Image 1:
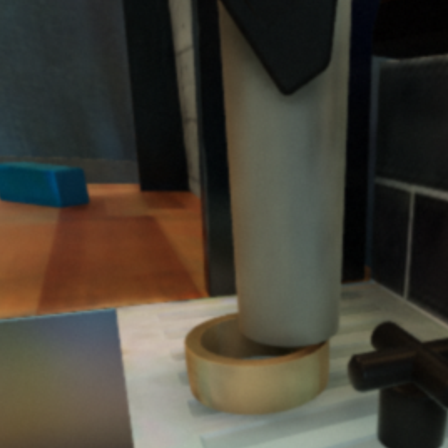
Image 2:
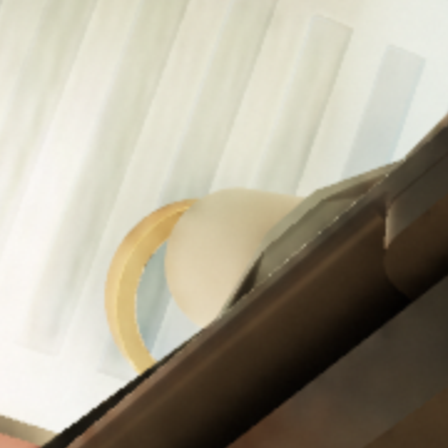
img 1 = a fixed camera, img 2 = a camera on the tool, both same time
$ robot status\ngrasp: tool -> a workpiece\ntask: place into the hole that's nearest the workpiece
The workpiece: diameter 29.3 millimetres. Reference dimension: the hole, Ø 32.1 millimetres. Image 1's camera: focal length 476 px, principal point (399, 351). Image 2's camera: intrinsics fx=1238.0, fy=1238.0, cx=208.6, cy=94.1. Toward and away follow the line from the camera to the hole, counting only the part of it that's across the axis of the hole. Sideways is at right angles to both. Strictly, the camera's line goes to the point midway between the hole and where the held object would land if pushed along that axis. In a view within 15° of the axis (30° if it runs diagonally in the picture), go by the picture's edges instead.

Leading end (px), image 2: (236, 261)
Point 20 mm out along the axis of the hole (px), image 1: (255, 268)
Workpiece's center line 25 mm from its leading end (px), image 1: (289, 244)
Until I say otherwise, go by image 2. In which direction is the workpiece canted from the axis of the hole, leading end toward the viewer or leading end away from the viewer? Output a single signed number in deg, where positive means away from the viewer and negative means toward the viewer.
-1
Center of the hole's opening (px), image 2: (216, 304)
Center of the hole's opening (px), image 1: (259, 334)
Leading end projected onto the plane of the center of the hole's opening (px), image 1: (290, 330)
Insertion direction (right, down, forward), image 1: [-0.07, 0.90, 0.42]
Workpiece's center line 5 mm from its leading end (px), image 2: (243, 263)
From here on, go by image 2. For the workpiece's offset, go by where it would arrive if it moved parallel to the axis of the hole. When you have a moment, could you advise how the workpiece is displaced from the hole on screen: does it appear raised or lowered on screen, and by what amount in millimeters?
Raised, 9 mm
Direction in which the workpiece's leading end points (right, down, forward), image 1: [-0.09, 0.89, 0.44]
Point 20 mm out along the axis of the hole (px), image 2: (242, 319)
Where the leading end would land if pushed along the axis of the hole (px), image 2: (234, 260)
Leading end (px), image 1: (290, 326)
